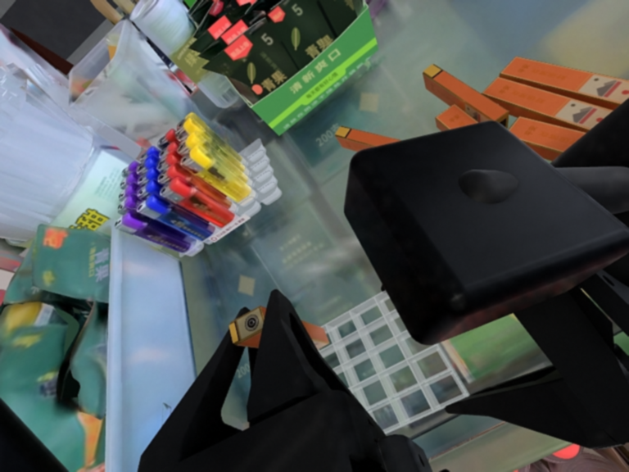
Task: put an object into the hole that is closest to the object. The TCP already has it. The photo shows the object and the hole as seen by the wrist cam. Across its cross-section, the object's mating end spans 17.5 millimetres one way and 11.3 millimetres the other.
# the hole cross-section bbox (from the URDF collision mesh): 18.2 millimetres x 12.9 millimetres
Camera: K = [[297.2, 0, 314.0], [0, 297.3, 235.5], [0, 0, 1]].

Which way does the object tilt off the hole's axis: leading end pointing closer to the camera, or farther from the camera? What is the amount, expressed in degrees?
farther, 5.3°
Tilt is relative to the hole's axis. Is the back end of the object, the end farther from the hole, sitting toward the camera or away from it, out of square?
Toward the camera
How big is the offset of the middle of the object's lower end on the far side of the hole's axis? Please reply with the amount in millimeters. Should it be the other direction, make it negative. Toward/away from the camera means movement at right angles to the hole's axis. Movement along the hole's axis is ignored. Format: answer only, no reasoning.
0.4
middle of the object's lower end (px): [315, 341]
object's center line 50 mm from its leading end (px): [280, 332]
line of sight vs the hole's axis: 27.8°
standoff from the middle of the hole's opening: 1.5 mm
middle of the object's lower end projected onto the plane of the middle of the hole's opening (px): [316, 341]
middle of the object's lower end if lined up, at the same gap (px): [316, 340]
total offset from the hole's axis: 0.6 mm
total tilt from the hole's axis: 5.3°
